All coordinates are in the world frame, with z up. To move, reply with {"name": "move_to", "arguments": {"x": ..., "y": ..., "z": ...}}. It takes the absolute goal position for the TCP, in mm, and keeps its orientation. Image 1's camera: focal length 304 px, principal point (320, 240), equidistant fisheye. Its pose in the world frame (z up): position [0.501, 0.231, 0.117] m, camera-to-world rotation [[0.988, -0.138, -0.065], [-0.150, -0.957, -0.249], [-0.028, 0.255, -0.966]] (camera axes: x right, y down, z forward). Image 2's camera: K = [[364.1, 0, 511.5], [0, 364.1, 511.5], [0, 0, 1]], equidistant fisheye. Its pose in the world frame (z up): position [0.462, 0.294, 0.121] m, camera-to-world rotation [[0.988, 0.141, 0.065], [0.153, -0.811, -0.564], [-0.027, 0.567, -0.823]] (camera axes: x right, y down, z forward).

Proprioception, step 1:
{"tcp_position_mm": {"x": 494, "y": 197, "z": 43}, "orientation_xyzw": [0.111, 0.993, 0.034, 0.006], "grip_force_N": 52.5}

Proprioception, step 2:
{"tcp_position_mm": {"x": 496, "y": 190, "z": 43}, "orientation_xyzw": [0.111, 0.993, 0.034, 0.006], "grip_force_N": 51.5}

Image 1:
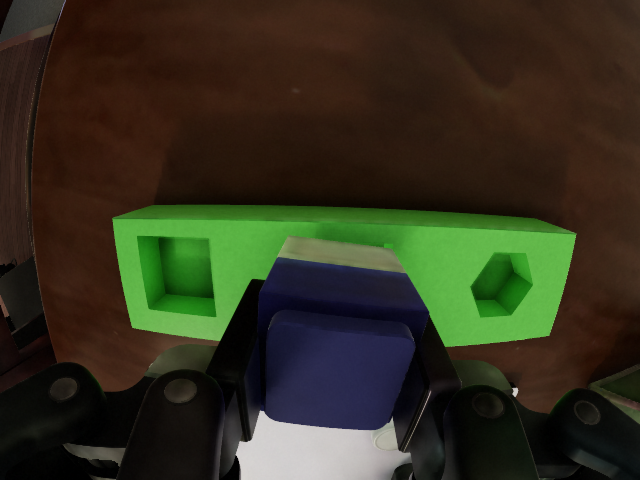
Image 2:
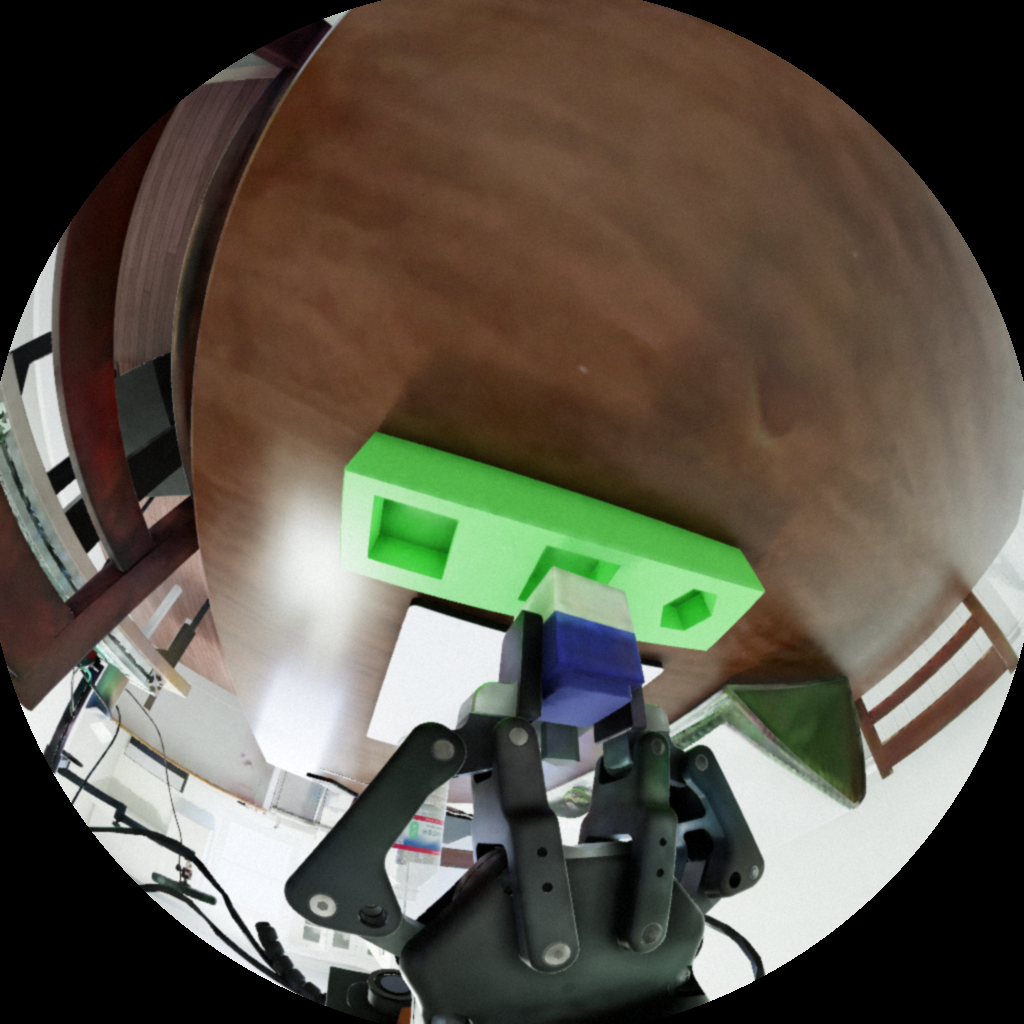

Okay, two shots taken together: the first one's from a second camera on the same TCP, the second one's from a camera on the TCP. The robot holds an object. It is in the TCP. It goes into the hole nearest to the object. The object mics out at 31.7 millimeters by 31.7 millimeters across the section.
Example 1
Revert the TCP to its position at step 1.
{"name": "move_to", "arguments": {"x": 494, "y": 197, "z": 43}}
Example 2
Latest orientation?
[0.111, 0.993, 0.034, 0.006]
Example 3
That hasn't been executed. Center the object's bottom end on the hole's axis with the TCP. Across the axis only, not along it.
{"name": "move_to", "arguments": {"x": 499, "y": 182, "z": 43}}
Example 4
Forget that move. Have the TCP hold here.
{"name": "move_to", "arguments": {"x": 496, "y": 190, "z": 43}}
